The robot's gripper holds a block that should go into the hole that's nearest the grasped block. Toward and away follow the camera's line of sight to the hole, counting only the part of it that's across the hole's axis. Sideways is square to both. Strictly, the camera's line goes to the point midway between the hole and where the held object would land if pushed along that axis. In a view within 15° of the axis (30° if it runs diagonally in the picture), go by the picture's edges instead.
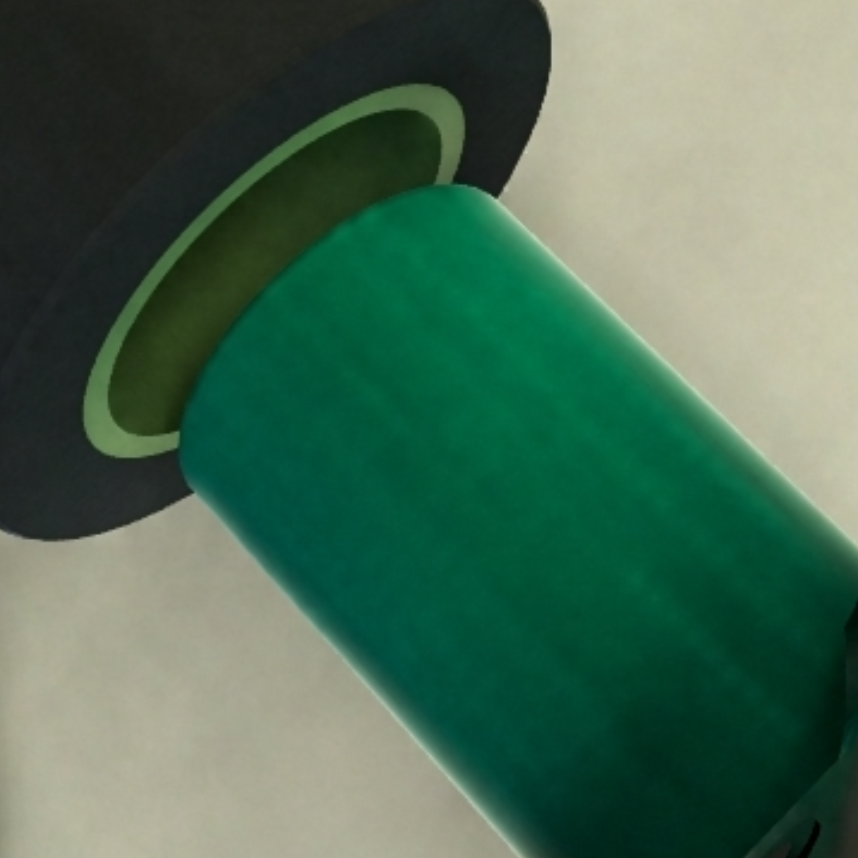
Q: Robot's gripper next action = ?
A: Tilt the block's back end 6° further from the camera, pivoting on its leading end. Shift the block 6.1 mm nearer to the camera. Then push it straight in.
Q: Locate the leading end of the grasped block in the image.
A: (339, 340)
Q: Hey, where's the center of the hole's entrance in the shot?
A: (278, 277)
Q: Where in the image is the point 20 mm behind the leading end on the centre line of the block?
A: (532, 542)
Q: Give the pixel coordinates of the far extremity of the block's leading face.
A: (398, 401)
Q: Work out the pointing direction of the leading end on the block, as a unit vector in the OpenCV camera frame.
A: [-0.59, -0.65, 0.49]
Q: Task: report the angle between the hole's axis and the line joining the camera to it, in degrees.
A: 69
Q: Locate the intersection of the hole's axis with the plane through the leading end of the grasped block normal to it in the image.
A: (317, 317)
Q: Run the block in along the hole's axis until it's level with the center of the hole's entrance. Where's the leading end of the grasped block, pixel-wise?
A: (300, 301)
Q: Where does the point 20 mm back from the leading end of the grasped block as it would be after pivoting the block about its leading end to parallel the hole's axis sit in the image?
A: (541, 548)
